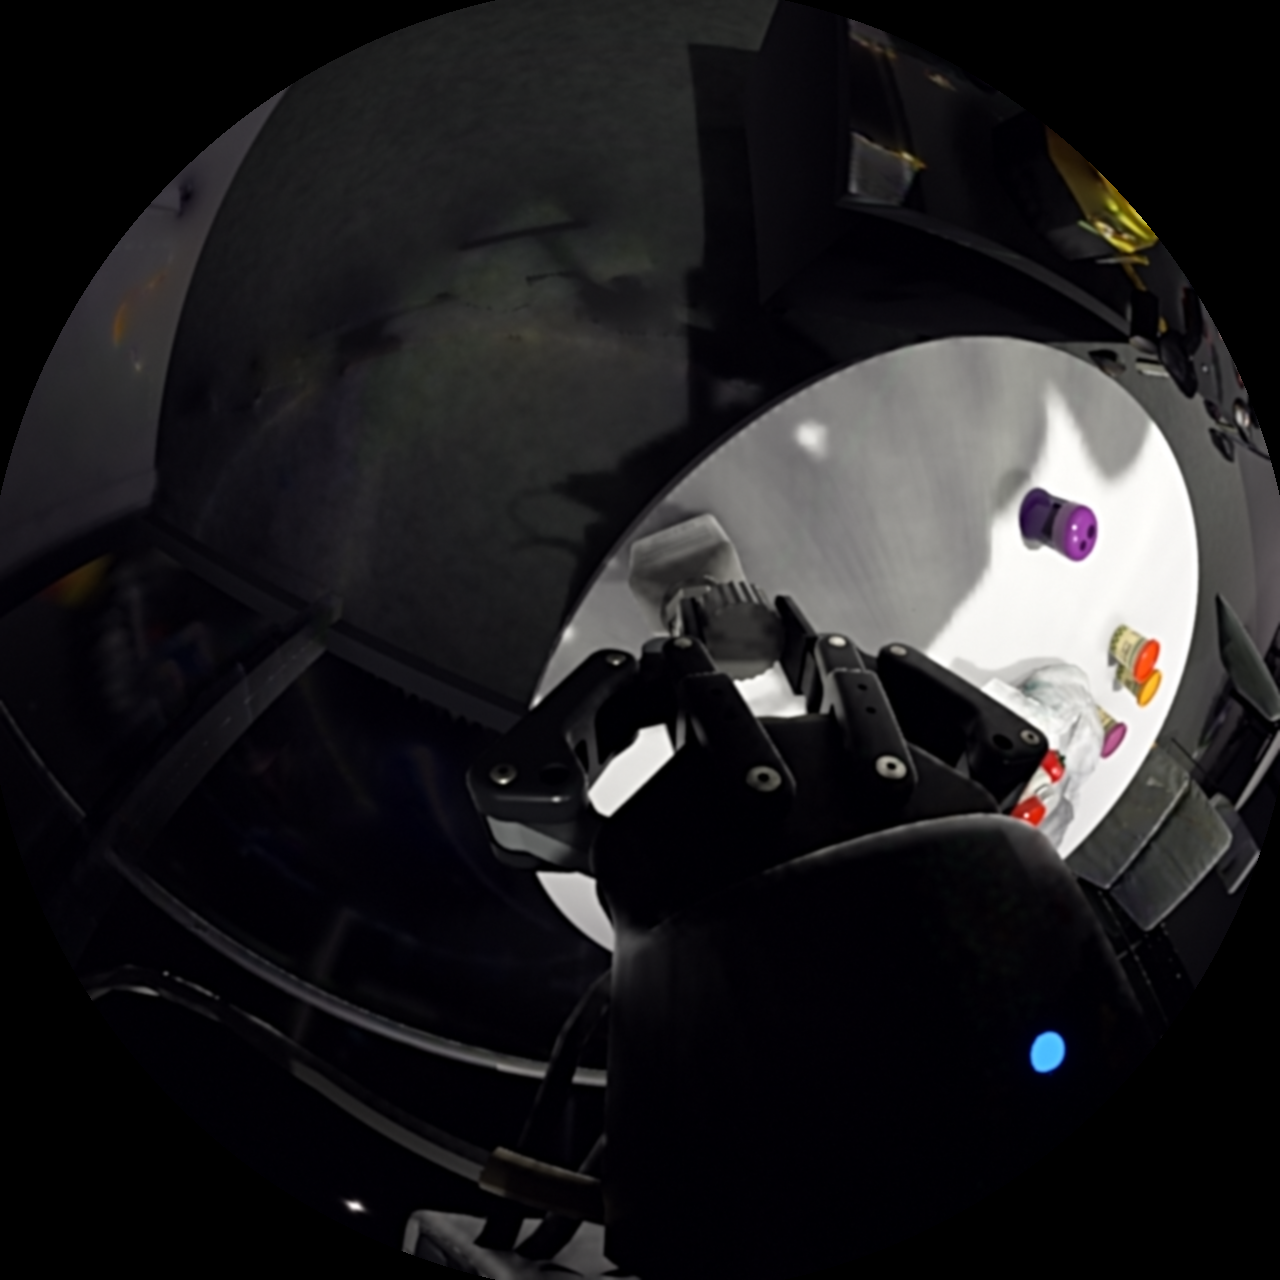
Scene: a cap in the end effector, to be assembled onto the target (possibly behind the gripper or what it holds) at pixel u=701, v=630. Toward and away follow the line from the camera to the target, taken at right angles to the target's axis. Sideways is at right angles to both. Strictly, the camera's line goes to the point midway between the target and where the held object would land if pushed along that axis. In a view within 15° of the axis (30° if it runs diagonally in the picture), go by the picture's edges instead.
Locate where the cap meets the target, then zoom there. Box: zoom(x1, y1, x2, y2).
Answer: zoom(610, 510, 840, 740)
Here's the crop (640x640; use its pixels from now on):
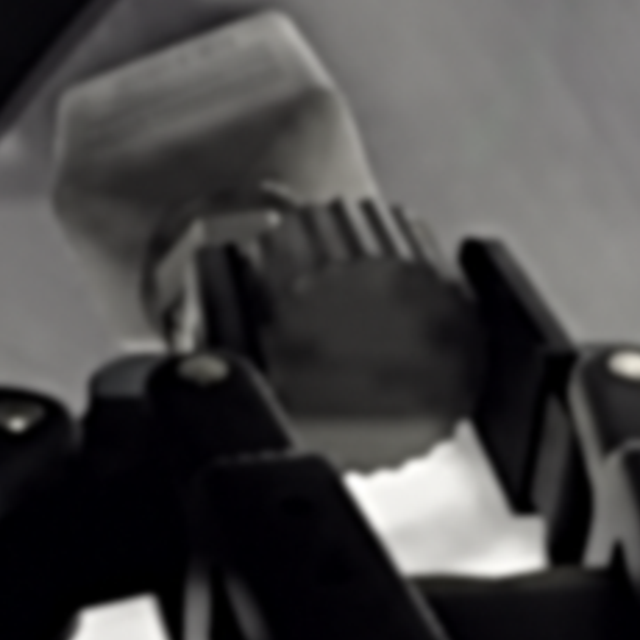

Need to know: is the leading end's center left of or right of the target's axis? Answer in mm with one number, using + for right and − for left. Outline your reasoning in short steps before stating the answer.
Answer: Leading end at x=342, y=307, target at x=253, y=336
Gap along the axis ≈ 8.9 mm
Pushed straight on, it lands at x=331, y=281
Its miss has a component of 91.8 px right
Scale that way ≈ 6.9 px/mm
Offset = 91.8 / 6.9 = 13.3 mm
=> 13.3

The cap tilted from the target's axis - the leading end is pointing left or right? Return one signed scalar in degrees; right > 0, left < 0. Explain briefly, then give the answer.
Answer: Leading end at x=342, y=307
10 mm back along its center line: x=356, y=341
If it were straight, that would be at x=356, y=340
The difference has a component of 0.4 px left
At about 7.64 px/mm, that's 0.4 / 7.64 = 0.1 mm
Its back end leans asin(0.1 / 10) = 1° that way, so its leading end points right
=> 1

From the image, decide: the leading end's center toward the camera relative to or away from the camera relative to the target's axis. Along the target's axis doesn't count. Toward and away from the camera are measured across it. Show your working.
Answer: Leading end at x=342, y=307, target at x=253, y=336
Gap along the axis ≈ 8.9 mm
Pushed straight on, it lands at x=331, y=281
Its miss has a component of 27.5 px toward the camera
Scale that way ≈ 6.19 px/mm
Offset = 27.5 / 6.19 = 4.4 mm
=> toward

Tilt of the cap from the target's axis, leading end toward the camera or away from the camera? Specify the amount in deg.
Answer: 0°

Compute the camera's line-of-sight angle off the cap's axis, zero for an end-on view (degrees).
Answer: 28°
